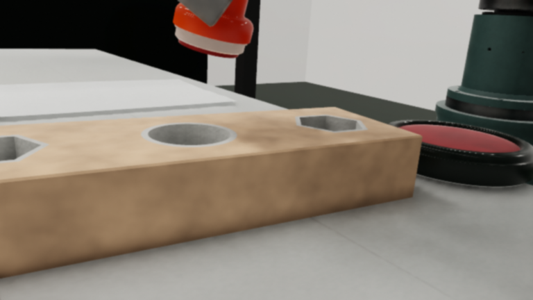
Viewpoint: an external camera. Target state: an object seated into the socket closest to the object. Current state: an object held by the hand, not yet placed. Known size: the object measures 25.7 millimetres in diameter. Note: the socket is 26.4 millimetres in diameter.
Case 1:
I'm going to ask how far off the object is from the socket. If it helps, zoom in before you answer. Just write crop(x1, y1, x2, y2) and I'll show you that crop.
crop(100, 0, 310, 210)
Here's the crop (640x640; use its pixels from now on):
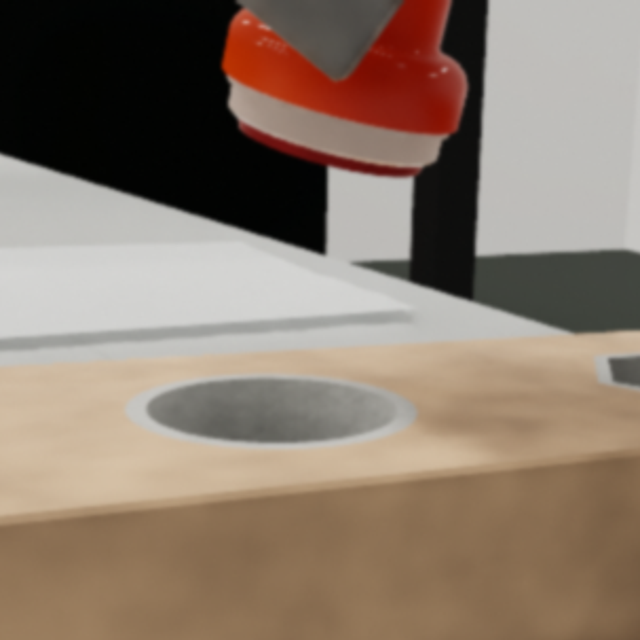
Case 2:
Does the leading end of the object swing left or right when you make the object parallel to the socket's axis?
Right
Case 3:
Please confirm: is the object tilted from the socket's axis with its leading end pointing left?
Yes
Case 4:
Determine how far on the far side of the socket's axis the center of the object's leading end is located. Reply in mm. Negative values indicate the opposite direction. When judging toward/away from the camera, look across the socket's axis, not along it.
10.5
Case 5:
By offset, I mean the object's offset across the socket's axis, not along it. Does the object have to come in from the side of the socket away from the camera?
Yes
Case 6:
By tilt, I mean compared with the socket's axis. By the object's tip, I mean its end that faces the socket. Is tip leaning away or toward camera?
away
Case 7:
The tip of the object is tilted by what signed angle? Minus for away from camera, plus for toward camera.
-7°
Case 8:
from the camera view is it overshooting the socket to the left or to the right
to the right
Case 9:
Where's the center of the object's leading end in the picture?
(330, 147)
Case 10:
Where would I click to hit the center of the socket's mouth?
(273, 407)
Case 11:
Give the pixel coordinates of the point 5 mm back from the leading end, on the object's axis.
(340, 102)
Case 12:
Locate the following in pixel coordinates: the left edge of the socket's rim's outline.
(146, 405)
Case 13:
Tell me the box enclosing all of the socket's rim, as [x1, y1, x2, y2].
[146, 378, 397, 442]
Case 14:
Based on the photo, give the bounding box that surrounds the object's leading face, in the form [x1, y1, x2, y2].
[230, 117, 428, 180]
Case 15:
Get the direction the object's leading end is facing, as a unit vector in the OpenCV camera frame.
[-0.27, 0.89, 0.36]
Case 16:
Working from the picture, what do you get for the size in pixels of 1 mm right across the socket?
9.5
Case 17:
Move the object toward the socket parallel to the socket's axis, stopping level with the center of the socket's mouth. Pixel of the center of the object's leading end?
(326, 384)
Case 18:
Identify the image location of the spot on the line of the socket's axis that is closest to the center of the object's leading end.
(275, 153)
